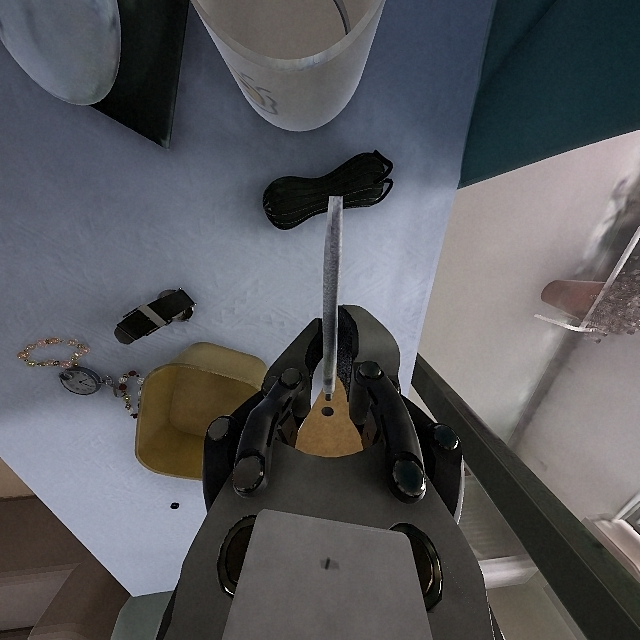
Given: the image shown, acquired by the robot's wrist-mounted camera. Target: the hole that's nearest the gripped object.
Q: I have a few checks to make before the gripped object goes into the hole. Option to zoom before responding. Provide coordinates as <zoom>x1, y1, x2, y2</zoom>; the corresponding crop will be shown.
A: <zoom>270, 350, 370, 450</zoom>
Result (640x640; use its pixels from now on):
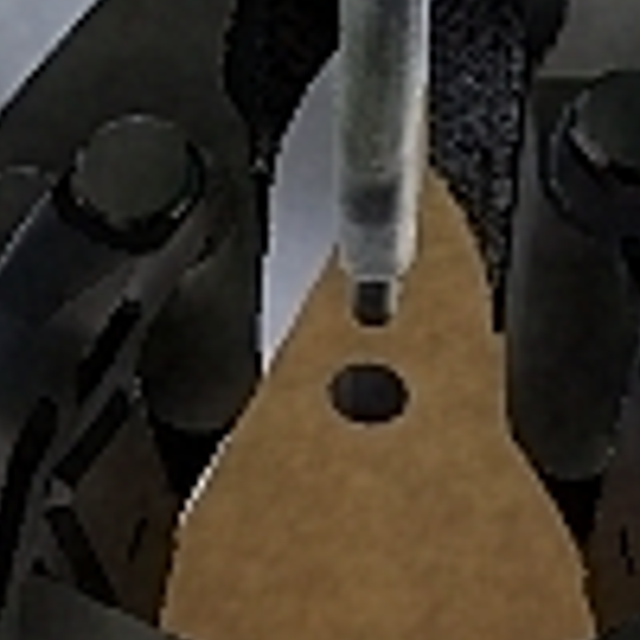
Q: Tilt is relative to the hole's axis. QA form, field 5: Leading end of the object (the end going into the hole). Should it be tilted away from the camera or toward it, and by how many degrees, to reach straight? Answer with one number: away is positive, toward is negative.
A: -9°
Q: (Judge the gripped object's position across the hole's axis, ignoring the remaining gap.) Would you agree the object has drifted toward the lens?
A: Yes
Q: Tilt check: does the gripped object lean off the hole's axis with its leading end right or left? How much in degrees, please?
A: right, 1°
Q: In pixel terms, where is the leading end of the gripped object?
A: [373, 307]
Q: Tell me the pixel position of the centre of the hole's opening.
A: [369, 393]
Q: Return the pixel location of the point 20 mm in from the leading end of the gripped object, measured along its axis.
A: [377, 200]
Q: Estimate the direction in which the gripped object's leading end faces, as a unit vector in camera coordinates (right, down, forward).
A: [0.00, 0.85, 0.52]
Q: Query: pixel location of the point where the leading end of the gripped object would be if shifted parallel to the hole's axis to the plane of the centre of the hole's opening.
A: [365, 415]
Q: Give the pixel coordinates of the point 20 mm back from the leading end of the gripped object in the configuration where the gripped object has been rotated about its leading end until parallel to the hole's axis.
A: [382, 181]
